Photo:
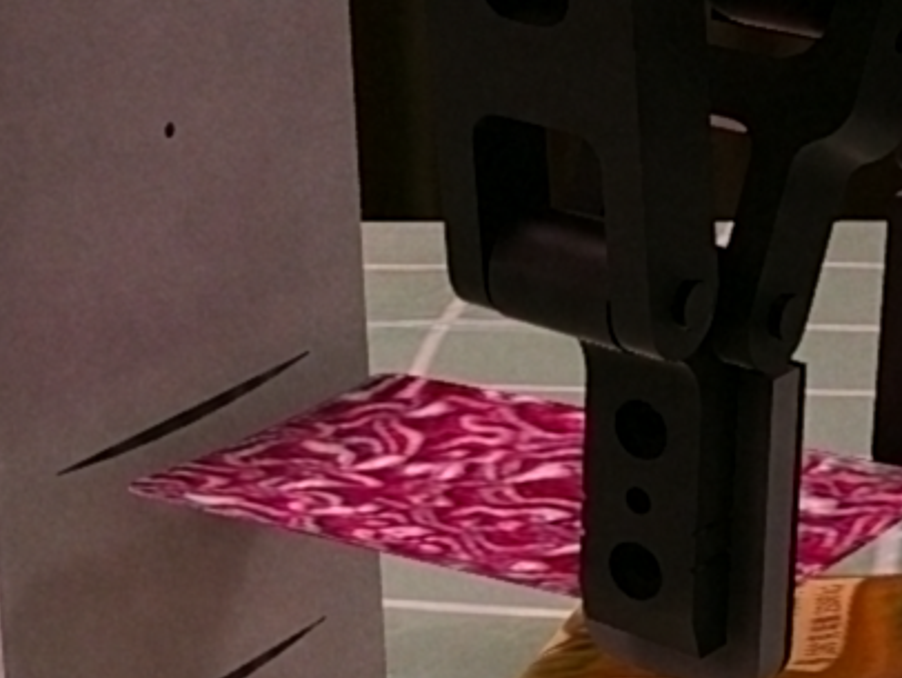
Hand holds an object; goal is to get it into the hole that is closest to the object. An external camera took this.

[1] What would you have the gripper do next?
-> Tilt the object's rear end 3 degrees away from the viewer, pivoting on its leading end. Then push it straight in.
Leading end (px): (255, 430)
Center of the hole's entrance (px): (189, 416)
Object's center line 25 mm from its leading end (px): (406, 462)
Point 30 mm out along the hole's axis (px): (372, 453)
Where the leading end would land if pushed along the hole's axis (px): (188, 417)
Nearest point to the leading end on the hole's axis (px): (256, 430)
